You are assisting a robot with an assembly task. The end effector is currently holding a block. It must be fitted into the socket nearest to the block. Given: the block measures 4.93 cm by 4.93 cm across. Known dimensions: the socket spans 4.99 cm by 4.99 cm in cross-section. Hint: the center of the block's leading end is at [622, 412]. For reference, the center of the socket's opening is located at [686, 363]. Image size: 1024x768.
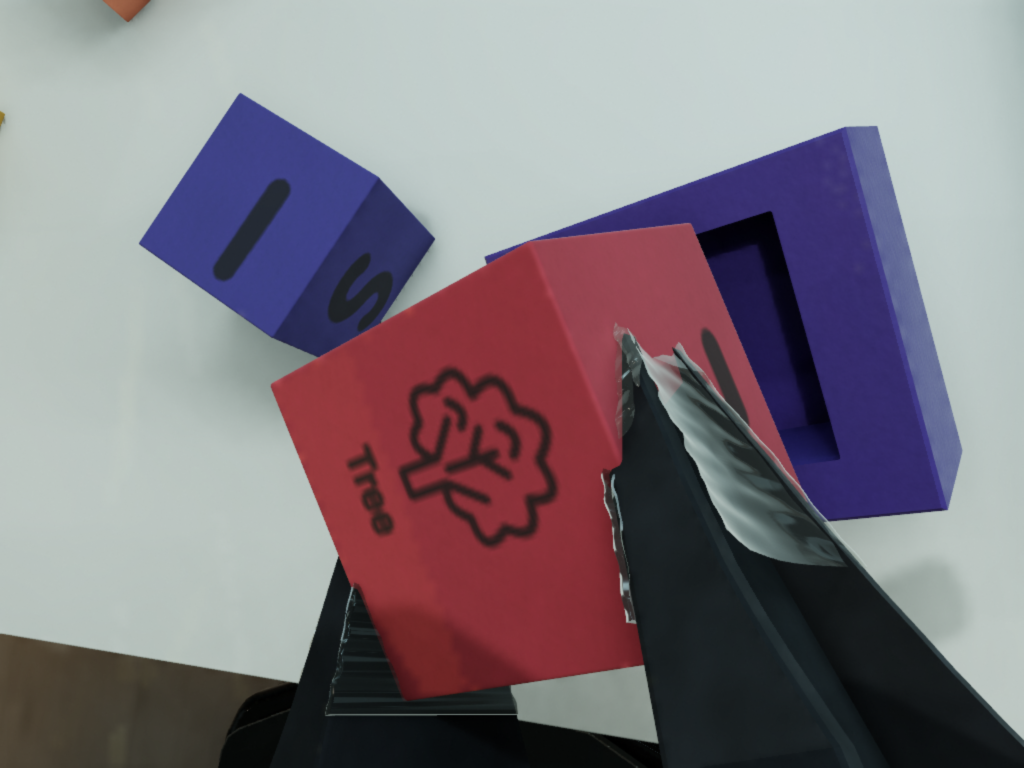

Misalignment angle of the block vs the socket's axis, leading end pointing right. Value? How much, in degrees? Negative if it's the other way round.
1

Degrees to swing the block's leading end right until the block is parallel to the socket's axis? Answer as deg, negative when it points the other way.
-1

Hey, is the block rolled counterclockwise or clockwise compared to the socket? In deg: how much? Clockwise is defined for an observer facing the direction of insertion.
8 degrees counterclockwise

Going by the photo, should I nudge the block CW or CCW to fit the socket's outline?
Nudge it 8° CW.

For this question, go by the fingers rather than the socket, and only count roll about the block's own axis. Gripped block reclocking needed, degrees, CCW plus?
+6°

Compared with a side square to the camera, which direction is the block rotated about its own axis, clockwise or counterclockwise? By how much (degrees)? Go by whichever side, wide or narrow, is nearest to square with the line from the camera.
7 degrees clockwise

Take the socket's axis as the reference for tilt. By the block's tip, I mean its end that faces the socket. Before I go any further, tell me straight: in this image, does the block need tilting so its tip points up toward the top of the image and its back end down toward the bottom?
Yes

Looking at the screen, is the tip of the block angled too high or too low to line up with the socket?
Too low

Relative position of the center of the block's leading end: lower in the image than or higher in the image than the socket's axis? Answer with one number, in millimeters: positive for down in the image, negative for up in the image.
0.5
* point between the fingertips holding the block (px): [507, 390]
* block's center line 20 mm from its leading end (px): [566, 442]
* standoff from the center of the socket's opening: 33.9 mm
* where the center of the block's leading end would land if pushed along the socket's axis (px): [689, 366]
